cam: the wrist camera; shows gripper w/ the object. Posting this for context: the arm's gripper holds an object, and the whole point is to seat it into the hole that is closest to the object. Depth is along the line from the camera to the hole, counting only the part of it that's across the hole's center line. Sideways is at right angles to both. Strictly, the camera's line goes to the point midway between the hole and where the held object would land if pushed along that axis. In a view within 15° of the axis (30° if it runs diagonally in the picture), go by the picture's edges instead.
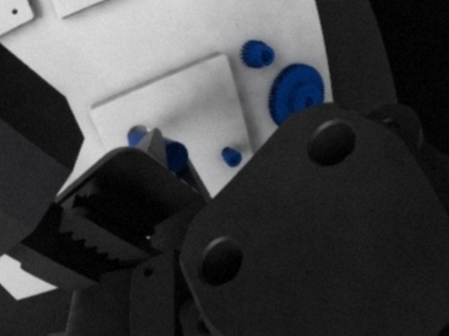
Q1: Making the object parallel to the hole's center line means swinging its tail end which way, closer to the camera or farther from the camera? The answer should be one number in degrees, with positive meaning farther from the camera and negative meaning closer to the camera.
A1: 5

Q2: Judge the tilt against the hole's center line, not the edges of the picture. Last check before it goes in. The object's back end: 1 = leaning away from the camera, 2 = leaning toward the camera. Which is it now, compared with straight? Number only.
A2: 2

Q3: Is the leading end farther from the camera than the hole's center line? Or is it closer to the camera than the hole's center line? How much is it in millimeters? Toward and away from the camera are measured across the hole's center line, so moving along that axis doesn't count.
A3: 4.1 mm closer

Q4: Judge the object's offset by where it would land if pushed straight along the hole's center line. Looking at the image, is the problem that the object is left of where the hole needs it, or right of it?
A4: It's left of it.

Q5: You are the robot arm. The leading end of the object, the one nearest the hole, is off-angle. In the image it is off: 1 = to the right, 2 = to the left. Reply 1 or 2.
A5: 2

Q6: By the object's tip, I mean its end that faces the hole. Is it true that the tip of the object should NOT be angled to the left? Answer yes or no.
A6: yes
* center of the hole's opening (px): [139, 136]
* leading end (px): [139, 141]
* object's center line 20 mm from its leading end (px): [151, 147]
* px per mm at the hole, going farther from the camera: 1.3
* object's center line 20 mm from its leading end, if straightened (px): [146, 153]
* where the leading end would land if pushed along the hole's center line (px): [135, 132]
